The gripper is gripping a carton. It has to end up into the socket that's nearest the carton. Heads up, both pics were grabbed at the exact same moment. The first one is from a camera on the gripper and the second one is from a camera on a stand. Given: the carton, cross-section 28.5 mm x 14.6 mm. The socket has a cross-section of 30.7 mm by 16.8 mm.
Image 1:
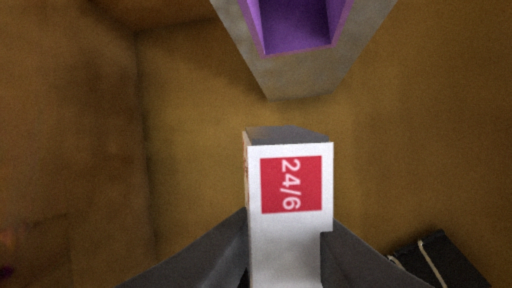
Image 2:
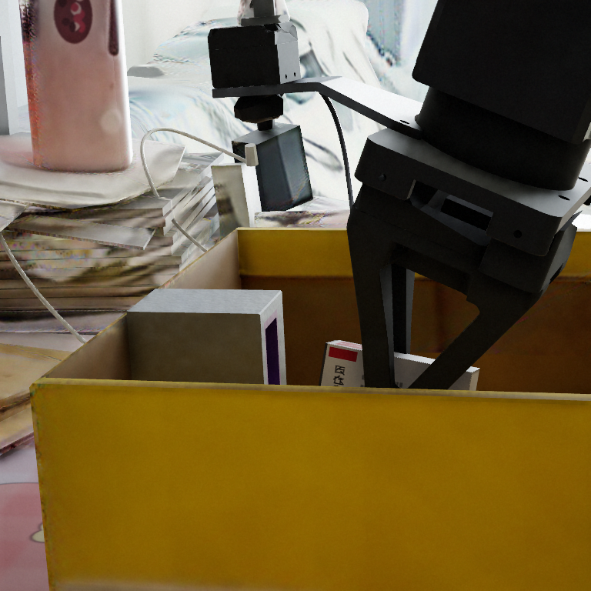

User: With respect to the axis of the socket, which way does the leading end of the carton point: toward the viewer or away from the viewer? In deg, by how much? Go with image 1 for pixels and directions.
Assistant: toward, 8 degrees
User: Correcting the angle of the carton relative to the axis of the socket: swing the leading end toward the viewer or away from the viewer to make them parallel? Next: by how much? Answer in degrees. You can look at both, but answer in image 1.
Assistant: away, 8 degrees
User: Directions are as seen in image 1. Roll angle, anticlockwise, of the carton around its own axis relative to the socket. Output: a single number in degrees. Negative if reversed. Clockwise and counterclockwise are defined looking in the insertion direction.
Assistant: -12
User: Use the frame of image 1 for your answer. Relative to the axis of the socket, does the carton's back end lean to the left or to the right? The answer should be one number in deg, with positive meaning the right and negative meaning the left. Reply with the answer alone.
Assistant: -6
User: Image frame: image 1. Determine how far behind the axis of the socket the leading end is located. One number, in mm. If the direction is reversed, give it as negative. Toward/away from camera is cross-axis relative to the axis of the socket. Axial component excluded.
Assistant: +3.6
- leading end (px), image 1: [277, 130]
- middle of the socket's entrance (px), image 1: [298, 24]
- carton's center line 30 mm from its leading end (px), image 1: [280, 259]
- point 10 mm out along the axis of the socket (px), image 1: [304, 72]
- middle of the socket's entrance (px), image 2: [273, 363]
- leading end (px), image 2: [324, 379]
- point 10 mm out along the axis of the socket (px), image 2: [299, 363]
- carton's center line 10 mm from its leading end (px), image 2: [350, 385]
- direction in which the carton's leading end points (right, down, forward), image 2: [-0.94, -0.18, 0.29]
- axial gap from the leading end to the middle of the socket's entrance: 20.6 mm
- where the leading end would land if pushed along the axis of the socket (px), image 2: [269, 378]
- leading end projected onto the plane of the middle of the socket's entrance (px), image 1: [266, 36]
